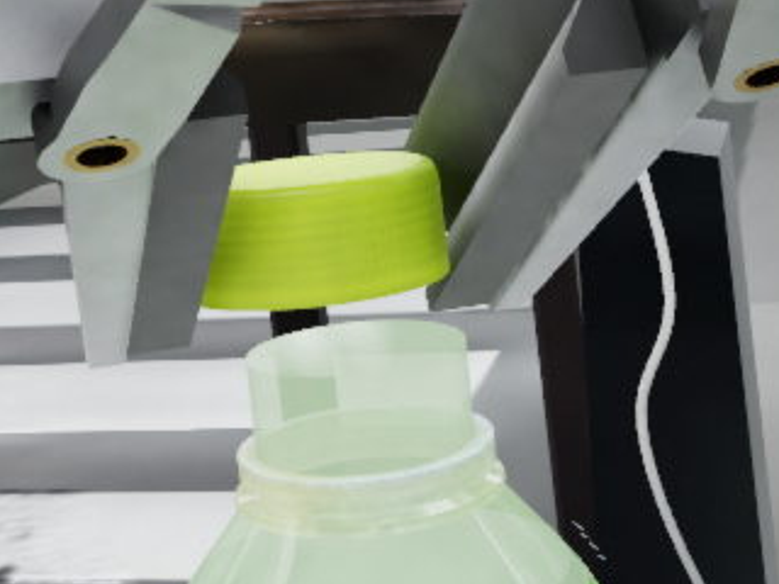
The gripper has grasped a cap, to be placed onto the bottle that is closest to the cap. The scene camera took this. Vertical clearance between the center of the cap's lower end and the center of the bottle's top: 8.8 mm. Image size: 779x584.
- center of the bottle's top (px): (355, 347)
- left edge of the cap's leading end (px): (182, 295)
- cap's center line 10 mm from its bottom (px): (306, 194)
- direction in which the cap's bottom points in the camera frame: [0.11, 0.99, 0.13]
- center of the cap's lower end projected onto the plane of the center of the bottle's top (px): (324, 356)

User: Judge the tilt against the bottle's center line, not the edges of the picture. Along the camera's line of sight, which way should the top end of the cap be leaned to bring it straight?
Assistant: Toward the camera

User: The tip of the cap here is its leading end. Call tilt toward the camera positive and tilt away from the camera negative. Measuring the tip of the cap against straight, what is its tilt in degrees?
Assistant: +2°

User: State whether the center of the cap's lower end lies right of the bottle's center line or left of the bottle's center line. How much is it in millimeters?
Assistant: left, 3.7 mm

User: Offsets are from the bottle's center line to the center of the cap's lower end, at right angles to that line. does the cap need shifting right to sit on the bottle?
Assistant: yes

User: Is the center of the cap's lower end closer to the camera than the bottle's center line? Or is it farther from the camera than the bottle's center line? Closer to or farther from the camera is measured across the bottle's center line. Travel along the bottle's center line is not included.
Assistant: closer
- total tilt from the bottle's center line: 2°
